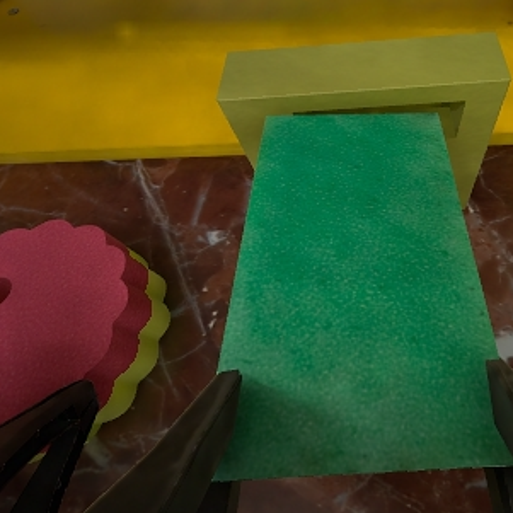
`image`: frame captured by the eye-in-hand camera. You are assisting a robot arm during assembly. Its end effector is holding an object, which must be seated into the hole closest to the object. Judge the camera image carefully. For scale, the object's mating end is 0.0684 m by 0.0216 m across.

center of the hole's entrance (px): (379, 126)
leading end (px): (353, 134)
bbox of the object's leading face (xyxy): [266, 112, 438, 154]
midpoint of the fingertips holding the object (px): (360, 370)
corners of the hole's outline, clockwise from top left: (292, 112), (465, 100), (456, 138), (303, 148)
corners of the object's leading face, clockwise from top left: (266, 115), (438, 112), (429, 150), (276, 154)
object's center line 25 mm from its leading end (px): (354, 178)
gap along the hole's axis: 3.8 mm
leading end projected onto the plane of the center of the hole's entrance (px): (353, 127)
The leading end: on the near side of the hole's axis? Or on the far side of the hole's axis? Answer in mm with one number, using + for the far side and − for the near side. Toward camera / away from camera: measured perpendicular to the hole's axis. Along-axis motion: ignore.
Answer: 0.0
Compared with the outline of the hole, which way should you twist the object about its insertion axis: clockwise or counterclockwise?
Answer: Twist it counterclockwise.
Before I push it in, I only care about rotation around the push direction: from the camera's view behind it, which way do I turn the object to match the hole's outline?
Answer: Counterclockwise
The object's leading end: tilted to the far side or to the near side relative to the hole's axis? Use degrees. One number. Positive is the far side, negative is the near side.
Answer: 7
